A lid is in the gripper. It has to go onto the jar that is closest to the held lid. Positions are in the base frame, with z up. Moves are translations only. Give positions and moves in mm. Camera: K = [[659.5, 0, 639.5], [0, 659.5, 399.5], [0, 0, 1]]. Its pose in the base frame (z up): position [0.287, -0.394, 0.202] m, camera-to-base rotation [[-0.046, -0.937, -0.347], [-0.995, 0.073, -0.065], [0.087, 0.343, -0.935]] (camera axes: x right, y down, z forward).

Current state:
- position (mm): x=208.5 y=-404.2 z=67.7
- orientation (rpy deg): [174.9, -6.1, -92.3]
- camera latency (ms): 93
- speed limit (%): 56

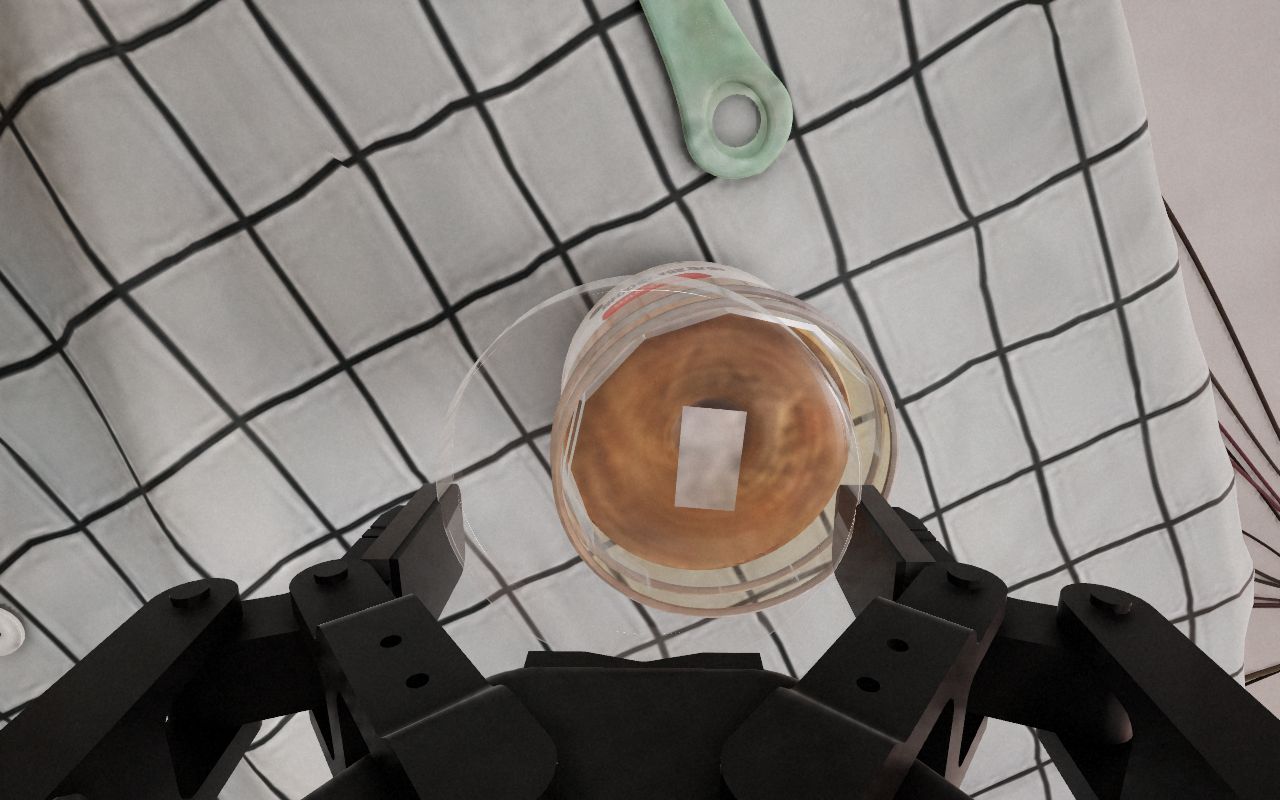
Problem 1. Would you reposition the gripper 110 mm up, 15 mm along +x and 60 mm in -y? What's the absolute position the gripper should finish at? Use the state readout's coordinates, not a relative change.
x=223.5 y=-464.2 z=177.7
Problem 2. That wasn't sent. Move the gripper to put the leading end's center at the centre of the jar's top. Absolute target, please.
x=202.0 y=-424.1 z=58.6
